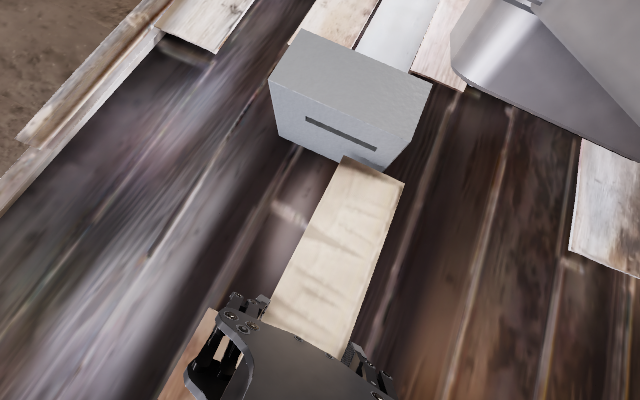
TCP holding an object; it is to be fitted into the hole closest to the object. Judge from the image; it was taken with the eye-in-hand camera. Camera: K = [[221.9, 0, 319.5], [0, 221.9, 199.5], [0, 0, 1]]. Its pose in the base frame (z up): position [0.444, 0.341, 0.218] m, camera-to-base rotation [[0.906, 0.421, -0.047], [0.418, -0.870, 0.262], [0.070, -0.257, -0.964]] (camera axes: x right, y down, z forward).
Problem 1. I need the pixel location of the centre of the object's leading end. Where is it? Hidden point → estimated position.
(373, 169)
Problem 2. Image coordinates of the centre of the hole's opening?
(340, 134)
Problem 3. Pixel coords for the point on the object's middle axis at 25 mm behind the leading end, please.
(364, 190)
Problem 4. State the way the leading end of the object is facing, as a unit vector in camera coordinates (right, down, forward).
[0.42, -0.83, 0.36]
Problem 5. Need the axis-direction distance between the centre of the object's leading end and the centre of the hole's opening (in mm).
7.1
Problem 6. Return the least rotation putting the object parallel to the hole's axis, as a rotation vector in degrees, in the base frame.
[6, 0, 1]
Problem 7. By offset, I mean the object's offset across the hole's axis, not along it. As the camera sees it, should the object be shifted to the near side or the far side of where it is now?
the near side
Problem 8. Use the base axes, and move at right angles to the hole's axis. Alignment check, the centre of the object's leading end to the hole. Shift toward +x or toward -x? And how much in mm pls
41.5 mm -x
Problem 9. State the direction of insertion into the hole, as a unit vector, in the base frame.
[0.00, 1.00, 0.00]
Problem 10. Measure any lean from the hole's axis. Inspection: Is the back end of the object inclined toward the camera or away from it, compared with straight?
The back end is inclined 6° toward the camera.
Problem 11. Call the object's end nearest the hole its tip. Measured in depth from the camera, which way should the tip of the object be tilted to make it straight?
Toward the camera
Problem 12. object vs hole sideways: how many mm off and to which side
41.0 mm, right
